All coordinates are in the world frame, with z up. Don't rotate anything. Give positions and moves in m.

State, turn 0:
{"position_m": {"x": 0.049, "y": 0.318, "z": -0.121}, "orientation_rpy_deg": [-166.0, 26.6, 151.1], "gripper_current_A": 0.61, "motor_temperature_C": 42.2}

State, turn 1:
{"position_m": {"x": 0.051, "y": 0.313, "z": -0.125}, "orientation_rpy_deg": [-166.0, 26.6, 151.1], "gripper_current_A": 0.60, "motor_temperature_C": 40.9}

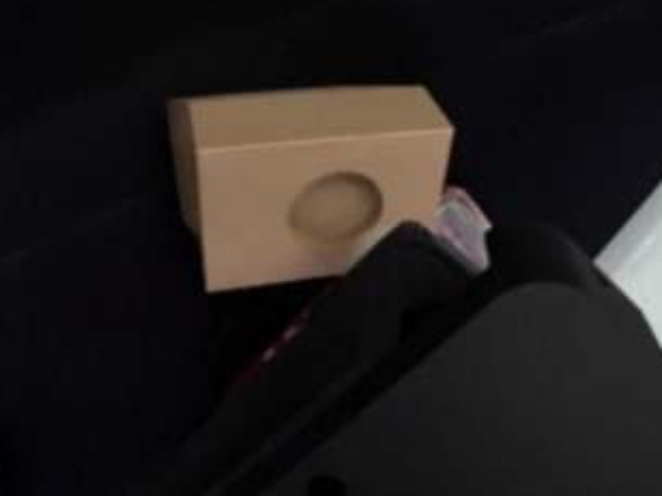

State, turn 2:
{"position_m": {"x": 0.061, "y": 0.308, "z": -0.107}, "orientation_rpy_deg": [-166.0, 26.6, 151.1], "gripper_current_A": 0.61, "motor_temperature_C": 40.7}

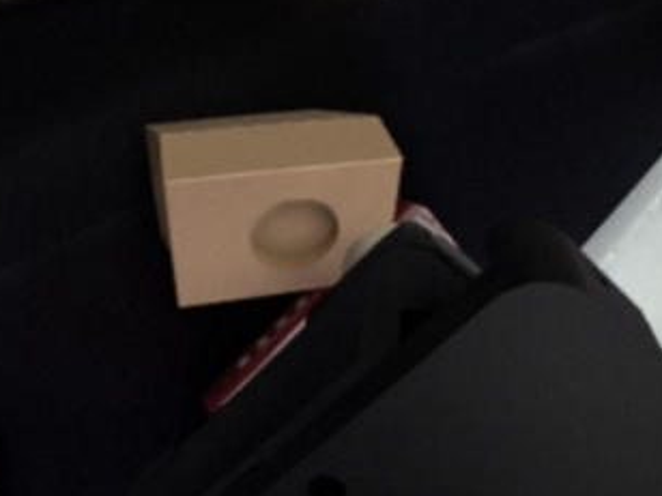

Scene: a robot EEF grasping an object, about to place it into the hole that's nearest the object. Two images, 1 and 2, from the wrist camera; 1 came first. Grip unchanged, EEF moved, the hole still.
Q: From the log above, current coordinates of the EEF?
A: {"x": 0.061, "y": 0.308, "z": -0.107}
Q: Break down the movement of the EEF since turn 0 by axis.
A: {"x": 0.012, "y": -0.010, "z": 0.014}
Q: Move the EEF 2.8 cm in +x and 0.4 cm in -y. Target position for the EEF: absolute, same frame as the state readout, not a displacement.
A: {"x": 0.089, "y": 0.304, "z": -0.107}
